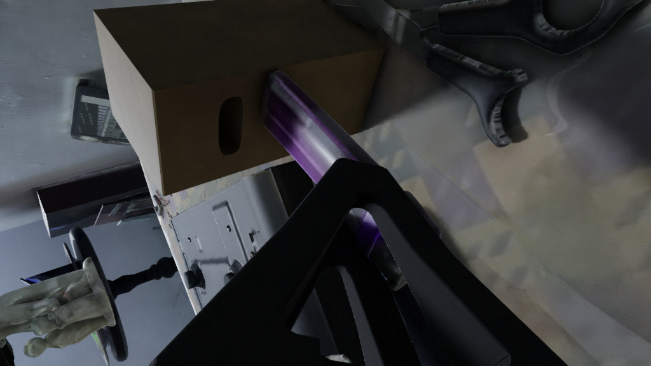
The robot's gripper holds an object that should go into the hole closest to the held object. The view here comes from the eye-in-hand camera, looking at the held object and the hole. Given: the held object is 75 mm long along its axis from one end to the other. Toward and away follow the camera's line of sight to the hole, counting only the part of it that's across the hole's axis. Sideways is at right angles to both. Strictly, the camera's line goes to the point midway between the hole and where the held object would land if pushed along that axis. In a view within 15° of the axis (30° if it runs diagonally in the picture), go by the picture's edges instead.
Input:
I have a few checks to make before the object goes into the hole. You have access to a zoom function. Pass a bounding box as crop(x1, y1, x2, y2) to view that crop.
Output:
crop(150, 0, 390, 240)
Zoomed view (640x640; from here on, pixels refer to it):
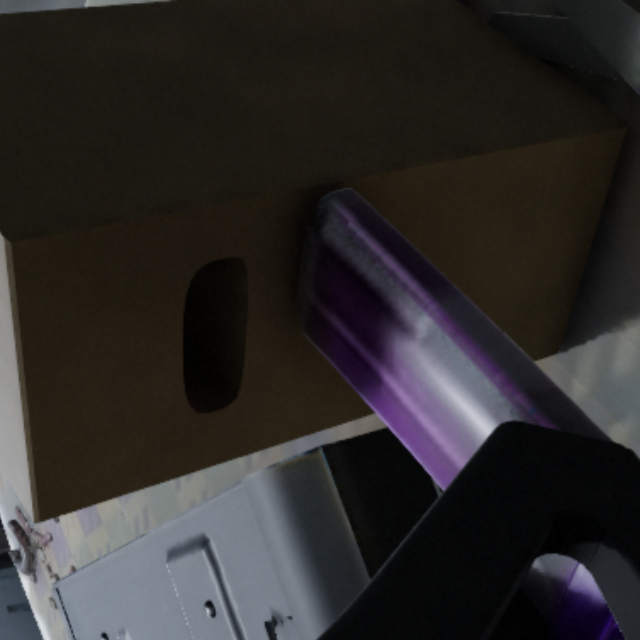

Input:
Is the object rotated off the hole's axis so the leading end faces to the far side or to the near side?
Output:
near side

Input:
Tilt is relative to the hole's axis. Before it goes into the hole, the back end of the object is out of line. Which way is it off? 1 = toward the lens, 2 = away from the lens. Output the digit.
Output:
2

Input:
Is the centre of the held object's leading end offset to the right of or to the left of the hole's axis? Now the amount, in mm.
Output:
right, 17.1 mm

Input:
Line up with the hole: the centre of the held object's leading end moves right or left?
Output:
left
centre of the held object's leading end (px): [323, 263]
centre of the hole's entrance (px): [215, 340]
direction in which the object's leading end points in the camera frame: [-0.59, -0.67, 0.45]
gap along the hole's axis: 1.6 mm
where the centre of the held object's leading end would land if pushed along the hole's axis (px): [316, 256]
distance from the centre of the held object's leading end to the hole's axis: 17.1 mm
